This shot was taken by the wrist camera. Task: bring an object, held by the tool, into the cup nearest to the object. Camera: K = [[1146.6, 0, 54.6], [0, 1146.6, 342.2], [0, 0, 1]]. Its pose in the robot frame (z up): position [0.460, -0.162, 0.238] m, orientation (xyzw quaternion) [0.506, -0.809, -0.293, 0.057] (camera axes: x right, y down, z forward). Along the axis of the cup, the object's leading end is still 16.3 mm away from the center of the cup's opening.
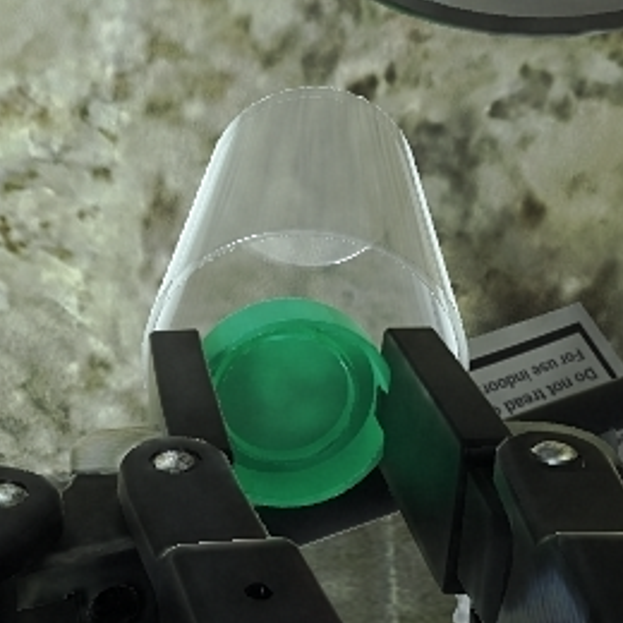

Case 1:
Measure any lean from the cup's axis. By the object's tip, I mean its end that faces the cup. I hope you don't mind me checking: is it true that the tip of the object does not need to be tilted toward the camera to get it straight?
No
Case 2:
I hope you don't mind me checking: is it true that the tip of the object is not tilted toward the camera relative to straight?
Yes
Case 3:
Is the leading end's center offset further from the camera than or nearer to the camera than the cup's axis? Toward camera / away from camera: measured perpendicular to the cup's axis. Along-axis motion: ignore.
Nearer
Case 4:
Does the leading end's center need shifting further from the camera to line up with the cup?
Yes
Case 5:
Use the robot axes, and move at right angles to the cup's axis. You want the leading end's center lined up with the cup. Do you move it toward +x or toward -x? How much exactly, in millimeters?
7.9 mm -x
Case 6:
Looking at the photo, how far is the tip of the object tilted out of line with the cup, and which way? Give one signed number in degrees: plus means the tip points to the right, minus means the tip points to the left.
-11°
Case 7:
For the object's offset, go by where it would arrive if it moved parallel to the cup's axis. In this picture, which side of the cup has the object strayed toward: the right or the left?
It has strayed toward the left.
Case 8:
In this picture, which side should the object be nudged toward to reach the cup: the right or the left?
It should be nudged toward the right.
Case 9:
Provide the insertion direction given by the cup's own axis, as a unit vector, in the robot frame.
[0.00, 0.00, -1.00]
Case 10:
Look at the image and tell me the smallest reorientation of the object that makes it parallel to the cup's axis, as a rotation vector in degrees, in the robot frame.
[-15, -4, 0]
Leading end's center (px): (281, 389)
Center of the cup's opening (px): (299, 371)
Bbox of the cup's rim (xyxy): [150, 237, 458, 490]
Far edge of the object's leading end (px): (279, 477)
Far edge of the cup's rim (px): (291, 489)
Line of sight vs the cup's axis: 34 degrees
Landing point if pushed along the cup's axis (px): (285, 332)
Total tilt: 15 degrees
